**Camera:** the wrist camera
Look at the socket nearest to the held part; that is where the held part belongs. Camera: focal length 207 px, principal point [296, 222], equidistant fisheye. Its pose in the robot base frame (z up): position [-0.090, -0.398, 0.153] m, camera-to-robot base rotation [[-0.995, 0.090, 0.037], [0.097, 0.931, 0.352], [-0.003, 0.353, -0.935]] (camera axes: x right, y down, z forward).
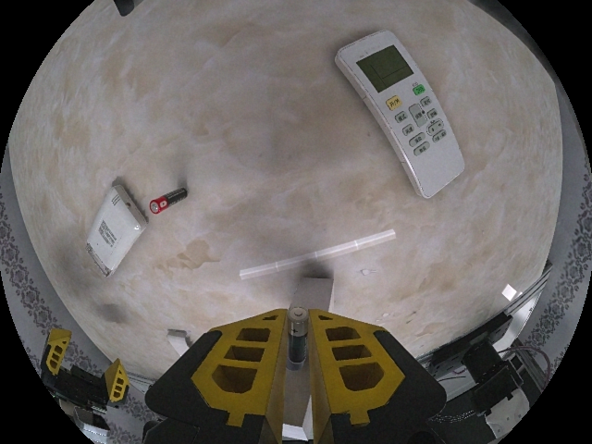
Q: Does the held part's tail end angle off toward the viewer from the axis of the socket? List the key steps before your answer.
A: Leading end at [297, 357]
30 mm back along its center line: [297, 329]
If it were straight, that would be at [291, 325]
The difference has a component of 4.7 px toward the viewer
At about 1.54 px/mm, that's 4.7 / 1.54 = 3.1 mm
Its tail end leans asin(3.1 / 30) = 6° that way, so its leading end points away from the viewer
Final answer: yes
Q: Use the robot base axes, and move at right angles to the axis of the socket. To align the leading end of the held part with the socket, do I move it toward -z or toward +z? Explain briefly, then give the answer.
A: Move to the right ≈ -2.4 mm, along [-0.99, 0.00, -0.17]
Move away from the viewer ≈ -1.9 mm, along [0.17, 0.00, -0.99]
z: -2.4 × -0.17 + -1.9 × -0.99 = 2.3 mm
Final answer: +z
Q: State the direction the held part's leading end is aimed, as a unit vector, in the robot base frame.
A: [0.11, 0.99, -0.09]
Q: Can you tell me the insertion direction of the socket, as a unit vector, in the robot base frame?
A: [0.00, 1.00, 0.00]
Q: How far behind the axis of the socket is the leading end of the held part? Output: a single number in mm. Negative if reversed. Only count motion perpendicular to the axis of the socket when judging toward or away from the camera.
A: 1.9
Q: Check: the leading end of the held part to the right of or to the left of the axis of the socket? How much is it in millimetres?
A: right, 2.4 mm
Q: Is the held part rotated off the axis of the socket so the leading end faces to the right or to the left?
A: left
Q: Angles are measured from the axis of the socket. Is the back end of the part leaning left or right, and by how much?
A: Right, 5°
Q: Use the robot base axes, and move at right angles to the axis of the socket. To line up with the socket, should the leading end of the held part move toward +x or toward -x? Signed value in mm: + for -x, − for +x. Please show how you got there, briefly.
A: Move to the right ≈ -2.4 mm, along [-0.99, 0.00, -0.17]
Move away from the viewer ≈ -1.9 mm, along [0.17, 0.00, -0.99]
x: -2.4 × -0.99 + -1.9 × 0.17 = 2.1 mm
Final answer: -2.1
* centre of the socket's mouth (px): [294, 363]
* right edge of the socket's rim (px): [303, 361]
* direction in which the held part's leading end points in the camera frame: [-0.01, 0.90, 0.43]
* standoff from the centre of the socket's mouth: 2.9 mm
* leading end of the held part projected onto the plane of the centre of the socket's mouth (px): [297, 359]
